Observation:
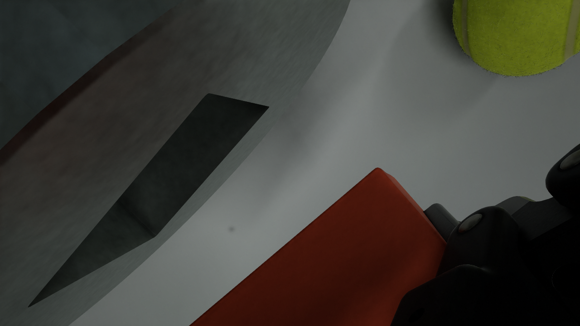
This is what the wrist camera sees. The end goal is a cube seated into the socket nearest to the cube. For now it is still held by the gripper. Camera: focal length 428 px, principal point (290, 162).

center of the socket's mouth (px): (173, 186)
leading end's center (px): (300, 245)
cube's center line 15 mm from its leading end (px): (335, 290)
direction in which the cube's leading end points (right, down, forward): [-0.62, -0.75, 0.23]
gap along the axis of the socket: 38.4 mm
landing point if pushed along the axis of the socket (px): (198, 150)
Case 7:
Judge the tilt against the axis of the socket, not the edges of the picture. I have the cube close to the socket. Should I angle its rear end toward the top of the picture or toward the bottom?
Top
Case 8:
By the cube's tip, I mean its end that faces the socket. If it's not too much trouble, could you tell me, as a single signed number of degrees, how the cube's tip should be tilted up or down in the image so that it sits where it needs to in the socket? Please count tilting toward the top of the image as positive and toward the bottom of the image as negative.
-9°
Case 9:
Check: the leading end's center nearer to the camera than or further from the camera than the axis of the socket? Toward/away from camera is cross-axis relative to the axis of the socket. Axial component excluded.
nearer
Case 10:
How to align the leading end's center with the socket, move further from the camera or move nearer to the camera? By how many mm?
10.3 mm further
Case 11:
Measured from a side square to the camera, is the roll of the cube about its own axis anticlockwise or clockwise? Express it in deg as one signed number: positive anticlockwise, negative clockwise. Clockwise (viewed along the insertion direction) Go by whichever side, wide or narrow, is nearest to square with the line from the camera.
+16
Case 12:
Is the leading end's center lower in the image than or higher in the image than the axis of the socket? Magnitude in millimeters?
12.3 mm higher
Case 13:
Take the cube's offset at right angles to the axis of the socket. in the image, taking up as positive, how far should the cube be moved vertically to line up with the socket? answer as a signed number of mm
-12.3 mm
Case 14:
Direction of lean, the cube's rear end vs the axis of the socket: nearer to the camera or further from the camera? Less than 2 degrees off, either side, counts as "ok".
nearer
